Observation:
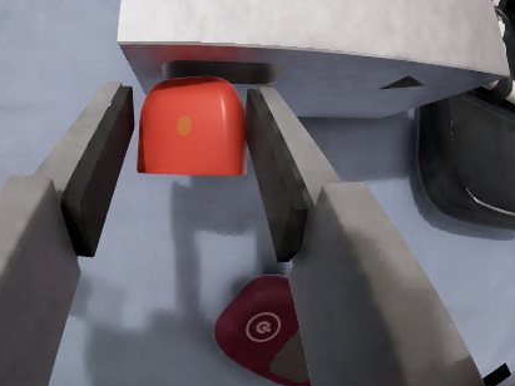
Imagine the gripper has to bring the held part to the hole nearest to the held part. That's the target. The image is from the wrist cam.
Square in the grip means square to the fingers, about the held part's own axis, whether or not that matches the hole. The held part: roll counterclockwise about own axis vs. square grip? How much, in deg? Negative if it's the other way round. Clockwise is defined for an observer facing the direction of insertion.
17.8
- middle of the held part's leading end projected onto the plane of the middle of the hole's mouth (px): [193, 72]
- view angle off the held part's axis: 74.7°
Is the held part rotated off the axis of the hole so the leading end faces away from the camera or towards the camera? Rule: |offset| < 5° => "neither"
neither
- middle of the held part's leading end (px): [193, 80]
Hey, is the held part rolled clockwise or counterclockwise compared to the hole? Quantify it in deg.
18.3° counterclockwise
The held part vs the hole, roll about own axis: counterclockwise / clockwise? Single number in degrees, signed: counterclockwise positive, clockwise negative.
18.3
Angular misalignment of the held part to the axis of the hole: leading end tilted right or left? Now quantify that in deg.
0.5° left
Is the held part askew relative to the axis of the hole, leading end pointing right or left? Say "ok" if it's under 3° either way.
ok
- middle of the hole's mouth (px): [222, 73]
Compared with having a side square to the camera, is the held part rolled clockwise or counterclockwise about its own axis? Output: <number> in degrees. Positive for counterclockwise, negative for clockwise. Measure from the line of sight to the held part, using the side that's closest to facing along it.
16.9
